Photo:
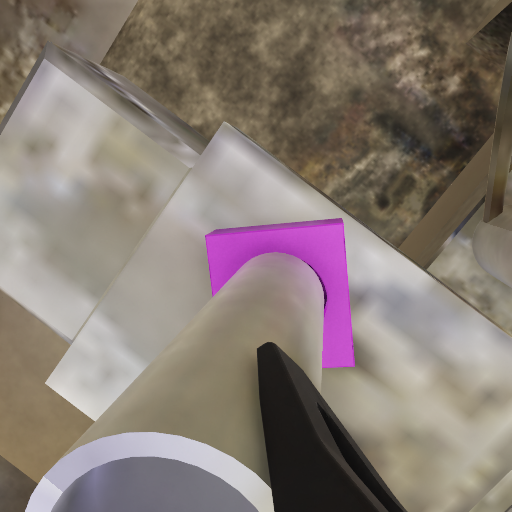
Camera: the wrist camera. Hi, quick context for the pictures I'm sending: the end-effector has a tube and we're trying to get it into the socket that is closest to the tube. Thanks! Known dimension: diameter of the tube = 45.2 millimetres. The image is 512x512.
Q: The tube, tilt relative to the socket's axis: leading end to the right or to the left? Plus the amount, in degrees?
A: right, 1°
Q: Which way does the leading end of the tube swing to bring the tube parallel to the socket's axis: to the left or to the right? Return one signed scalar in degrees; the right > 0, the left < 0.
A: -1
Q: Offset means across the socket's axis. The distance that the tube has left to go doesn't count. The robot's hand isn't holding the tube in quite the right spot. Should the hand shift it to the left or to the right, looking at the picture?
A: It should shift it to the right.
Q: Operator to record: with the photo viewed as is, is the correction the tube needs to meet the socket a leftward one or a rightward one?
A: Rightward
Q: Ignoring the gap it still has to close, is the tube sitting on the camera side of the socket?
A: Yes
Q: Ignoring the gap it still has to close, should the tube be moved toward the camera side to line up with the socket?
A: No
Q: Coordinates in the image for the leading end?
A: (276, 299)
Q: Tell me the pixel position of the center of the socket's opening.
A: (279, 300)
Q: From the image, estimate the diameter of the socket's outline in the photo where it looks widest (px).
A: 94 px
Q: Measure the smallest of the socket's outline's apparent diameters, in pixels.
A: 90 px
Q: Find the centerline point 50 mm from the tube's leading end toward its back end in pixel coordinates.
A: (262, 332)
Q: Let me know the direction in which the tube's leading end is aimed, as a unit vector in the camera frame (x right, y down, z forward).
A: [0.14, -0.16, 0.98]
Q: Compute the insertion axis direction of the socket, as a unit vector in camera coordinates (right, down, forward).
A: [0.14, -0.17, 0.98]
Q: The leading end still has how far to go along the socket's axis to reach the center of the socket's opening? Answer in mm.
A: 8.8 mm
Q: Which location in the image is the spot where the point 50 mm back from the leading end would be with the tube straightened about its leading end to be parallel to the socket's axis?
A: (263, 332)
